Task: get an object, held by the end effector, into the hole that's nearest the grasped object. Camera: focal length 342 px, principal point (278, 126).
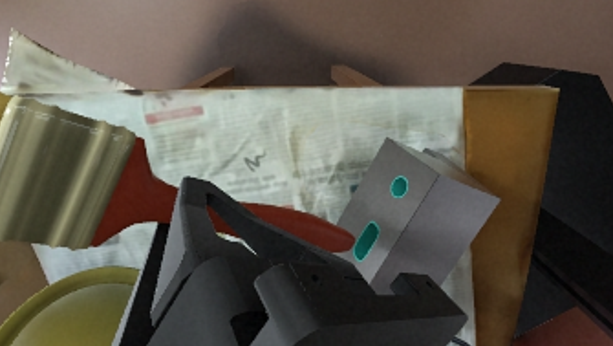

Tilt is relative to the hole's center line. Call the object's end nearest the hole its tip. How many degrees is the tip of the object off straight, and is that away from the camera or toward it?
7.1°, away from the camera

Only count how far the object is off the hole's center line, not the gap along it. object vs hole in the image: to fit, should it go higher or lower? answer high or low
high

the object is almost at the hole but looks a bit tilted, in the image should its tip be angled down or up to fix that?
its tip should be angled down.

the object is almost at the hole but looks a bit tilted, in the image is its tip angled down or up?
its tip is angled up.

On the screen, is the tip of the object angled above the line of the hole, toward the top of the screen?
Yes
